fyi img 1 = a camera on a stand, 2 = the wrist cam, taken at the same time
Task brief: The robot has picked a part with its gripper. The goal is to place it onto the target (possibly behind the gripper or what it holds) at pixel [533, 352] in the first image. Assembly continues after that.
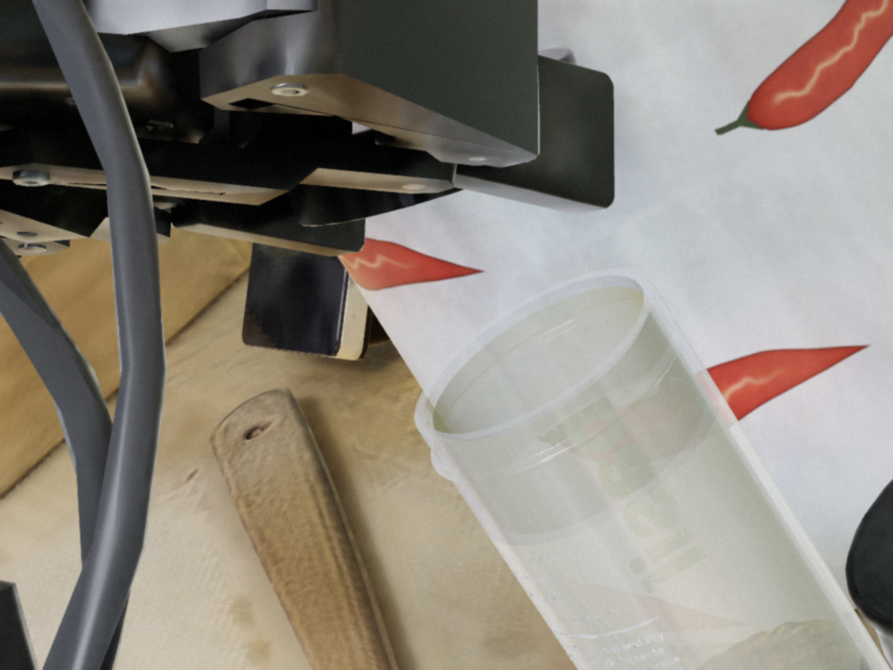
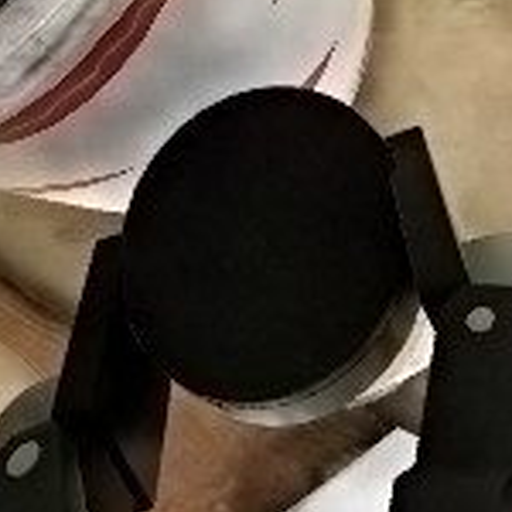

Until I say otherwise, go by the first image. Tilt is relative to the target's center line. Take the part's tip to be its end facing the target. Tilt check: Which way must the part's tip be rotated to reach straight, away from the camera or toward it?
The tip must be rotated 10° away from the camera.
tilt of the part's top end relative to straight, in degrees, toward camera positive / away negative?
-10°
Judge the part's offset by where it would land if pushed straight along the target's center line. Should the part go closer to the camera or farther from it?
Farther
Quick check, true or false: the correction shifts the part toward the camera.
False
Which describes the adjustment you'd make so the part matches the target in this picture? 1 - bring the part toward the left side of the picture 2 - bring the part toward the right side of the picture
1
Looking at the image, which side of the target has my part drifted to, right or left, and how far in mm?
Right, 4.0 mm
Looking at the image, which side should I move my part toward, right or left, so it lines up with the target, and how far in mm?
Left, 4.0 mm
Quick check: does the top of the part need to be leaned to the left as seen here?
Yes.
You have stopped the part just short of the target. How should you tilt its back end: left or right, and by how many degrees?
Left, 14°
